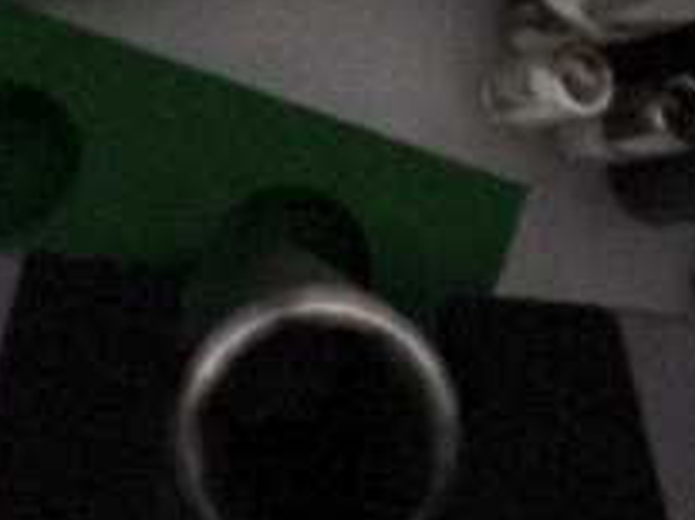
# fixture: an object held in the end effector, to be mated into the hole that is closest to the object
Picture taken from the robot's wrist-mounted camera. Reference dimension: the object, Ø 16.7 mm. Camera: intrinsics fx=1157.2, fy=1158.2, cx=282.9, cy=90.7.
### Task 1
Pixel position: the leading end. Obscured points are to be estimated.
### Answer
(259, 314)
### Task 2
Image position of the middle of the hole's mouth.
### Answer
(287, 267)
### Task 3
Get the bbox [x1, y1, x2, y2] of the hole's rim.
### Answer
[204, 185, 372, 352]
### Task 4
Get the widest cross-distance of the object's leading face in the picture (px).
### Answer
157
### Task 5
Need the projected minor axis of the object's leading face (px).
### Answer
153
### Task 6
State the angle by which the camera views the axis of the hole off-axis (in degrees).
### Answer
11
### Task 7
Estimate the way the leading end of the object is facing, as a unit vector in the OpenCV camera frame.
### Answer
[-0.07, 0.08, 0.99]
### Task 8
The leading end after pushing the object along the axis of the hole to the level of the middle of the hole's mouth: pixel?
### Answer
(261, 317)
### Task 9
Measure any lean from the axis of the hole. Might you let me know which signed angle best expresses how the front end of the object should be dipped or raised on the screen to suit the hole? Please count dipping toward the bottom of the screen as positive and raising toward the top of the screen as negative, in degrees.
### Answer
+15°
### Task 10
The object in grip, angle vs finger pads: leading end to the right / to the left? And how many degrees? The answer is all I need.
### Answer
1° left
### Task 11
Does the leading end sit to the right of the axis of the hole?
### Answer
no
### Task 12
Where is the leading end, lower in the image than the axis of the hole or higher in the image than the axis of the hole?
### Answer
lower
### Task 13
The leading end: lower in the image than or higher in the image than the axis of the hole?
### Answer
lower
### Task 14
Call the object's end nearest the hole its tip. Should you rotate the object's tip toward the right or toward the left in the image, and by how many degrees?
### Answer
Toward the right, 7°
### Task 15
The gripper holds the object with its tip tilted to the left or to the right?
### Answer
The tip is tilted to the left.
